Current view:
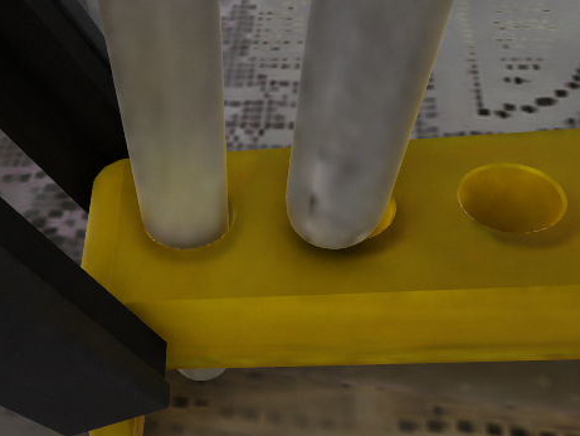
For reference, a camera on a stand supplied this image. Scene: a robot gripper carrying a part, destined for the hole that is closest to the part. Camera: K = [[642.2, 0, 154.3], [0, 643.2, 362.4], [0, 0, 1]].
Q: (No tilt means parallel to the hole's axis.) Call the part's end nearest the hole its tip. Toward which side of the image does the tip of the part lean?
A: Left

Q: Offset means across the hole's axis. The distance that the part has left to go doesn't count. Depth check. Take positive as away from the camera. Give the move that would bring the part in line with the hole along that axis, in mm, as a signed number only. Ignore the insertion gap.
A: +6

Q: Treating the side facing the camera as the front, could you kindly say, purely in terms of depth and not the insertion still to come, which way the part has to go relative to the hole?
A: Toward the back

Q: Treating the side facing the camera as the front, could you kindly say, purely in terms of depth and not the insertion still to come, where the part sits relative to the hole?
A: In front of it

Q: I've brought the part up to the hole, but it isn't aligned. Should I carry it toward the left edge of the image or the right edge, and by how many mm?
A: The right edge, 2 mm

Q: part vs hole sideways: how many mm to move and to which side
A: 2 mm, right

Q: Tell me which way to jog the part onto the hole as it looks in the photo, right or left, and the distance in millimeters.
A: Right, 2 millimeters
